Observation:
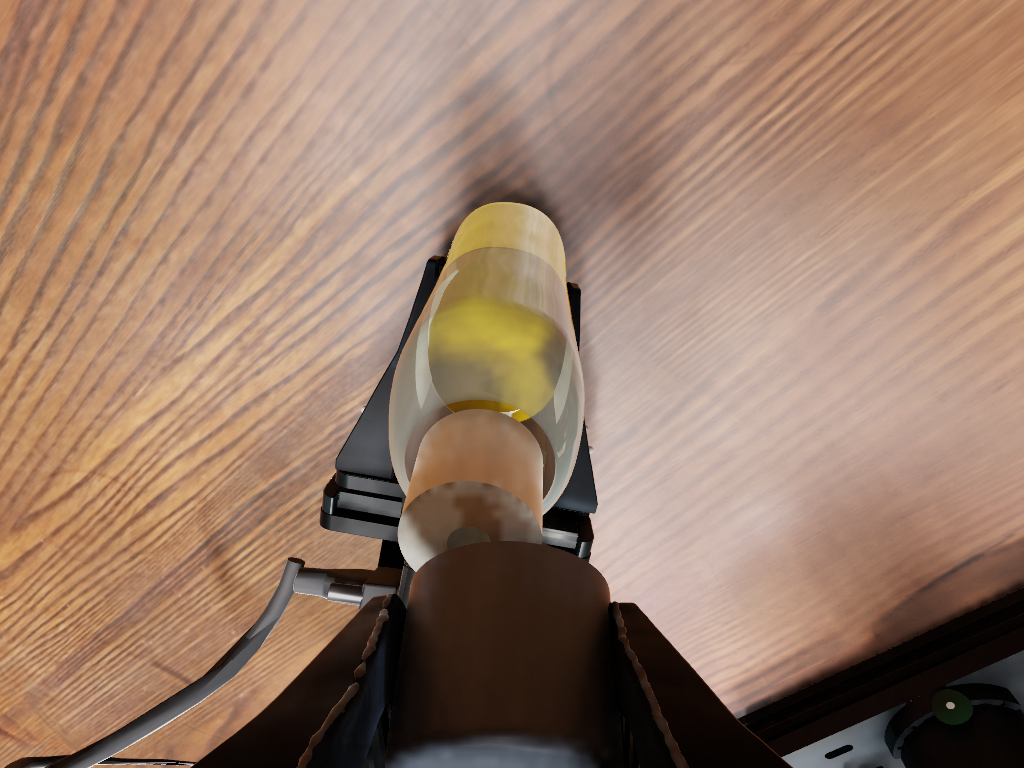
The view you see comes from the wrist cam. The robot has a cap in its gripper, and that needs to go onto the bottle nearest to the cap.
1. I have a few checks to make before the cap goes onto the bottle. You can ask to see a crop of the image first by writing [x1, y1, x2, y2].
[320, 338, 750, 768]
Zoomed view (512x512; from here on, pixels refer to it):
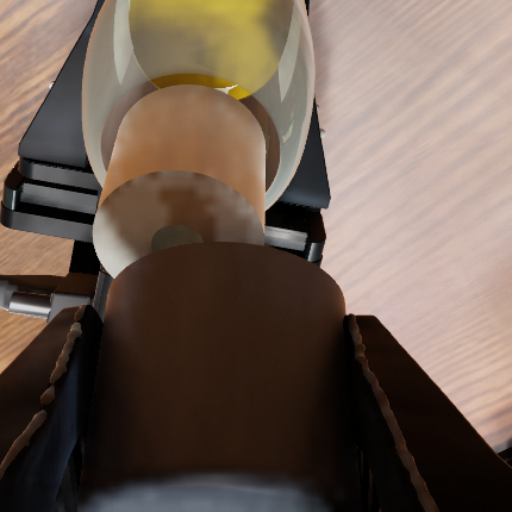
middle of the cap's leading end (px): (226, 309)
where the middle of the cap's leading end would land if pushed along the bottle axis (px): (228, 247)
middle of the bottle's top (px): (177, 245)
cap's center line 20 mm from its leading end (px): (220, 470)
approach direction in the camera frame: [0.03, -0.45, 0.89]
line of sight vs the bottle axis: 42°
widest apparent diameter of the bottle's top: 172 px
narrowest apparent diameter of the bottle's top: 132 px
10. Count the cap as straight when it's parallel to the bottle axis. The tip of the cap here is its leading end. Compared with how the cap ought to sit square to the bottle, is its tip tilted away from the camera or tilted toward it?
Toward it
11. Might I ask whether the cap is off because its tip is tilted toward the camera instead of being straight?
Yes
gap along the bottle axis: 12 mm
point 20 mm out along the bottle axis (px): (162, 354)
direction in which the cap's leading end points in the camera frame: [0.03, -0.67, 0.74]
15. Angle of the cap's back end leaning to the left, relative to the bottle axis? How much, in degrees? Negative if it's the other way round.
-2
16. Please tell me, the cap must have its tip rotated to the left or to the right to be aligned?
To the right.
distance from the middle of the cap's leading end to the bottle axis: 8 mm
